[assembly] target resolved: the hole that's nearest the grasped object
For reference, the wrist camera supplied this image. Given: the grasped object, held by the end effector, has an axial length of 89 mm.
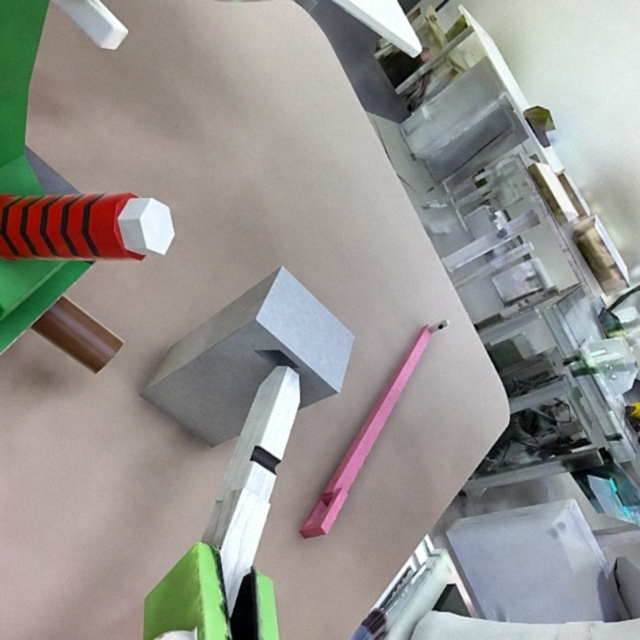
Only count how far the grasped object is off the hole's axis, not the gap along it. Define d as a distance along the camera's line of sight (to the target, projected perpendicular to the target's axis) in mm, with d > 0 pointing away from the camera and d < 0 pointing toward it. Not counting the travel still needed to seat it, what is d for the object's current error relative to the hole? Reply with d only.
1.4

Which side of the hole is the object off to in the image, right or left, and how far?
Right, 5.9 mm

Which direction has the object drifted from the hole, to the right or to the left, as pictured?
It has drifted to the right.

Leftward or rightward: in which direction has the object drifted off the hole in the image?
Rightward

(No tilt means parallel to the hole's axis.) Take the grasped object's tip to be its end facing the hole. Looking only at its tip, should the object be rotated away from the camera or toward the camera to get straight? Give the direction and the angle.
Away from the camera, 3°

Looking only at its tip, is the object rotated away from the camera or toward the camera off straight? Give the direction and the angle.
Toward the camera, 3°
